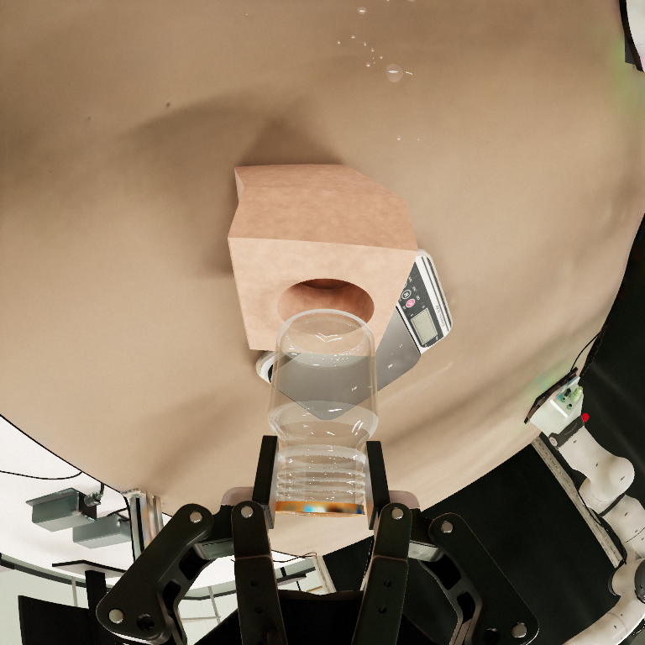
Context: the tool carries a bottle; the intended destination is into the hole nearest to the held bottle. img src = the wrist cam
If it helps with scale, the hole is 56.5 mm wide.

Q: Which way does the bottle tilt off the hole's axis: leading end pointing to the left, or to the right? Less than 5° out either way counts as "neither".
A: neither
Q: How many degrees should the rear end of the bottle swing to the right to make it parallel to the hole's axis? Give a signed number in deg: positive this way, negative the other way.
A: 1
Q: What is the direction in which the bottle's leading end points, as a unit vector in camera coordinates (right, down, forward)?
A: [0.04, -0.80, 0.59]
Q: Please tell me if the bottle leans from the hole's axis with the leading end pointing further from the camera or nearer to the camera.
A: Further
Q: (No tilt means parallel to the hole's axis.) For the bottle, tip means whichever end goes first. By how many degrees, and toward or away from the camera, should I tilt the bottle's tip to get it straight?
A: 3 degrees, toward the camera.
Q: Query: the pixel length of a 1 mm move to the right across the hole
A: 1.7
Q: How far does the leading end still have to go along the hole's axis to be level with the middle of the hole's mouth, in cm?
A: 1.20 cm
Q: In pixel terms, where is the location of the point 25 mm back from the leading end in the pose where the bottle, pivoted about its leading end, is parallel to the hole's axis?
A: (325, 374)
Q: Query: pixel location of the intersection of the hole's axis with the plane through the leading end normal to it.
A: (325, 328)
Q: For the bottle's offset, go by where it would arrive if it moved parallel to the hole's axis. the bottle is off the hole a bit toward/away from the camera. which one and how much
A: away, 7.1 mm
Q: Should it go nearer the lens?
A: Yes
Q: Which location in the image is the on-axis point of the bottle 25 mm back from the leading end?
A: (324, 373)
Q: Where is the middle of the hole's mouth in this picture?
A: (325, 310)
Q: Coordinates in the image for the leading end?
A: (325, 334)
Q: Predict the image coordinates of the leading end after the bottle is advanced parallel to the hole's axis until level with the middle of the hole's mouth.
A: (326, 317)
